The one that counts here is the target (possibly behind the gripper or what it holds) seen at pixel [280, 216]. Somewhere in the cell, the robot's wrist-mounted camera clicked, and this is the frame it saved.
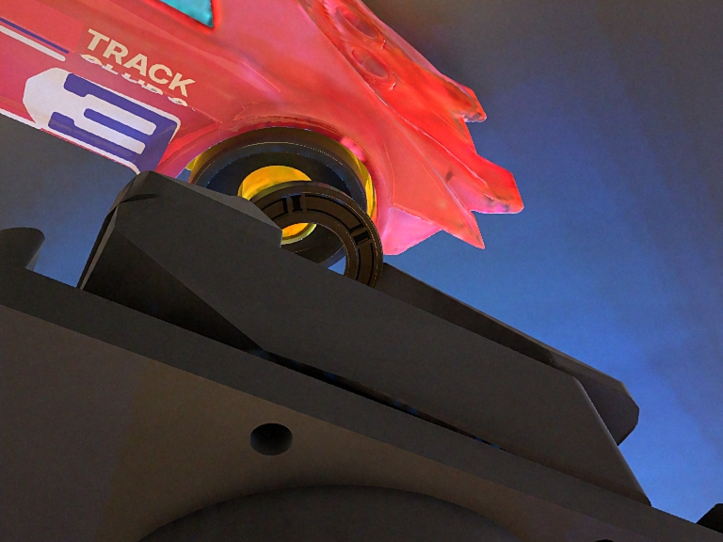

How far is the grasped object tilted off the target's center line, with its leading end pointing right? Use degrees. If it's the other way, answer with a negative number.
-5.2

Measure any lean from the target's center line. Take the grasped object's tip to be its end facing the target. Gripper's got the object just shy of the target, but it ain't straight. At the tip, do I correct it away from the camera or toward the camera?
Toward

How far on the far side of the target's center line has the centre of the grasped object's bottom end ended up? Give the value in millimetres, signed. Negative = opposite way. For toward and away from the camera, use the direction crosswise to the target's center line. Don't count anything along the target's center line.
4

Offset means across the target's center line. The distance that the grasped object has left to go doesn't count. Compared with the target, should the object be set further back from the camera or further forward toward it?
Further forward

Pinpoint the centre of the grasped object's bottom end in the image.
(300, 255)

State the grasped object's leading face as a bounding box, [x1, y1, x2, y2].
[223, 179, 374, 325]

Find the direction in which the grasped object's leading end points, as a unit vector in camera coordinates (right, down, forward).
[-0.20, -0.31, 0.93]

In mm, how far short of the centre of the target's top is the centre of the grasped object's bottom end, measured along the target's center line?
11 mm

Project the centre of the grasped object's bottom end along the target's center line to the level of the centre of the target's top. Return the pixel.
(299, 227)
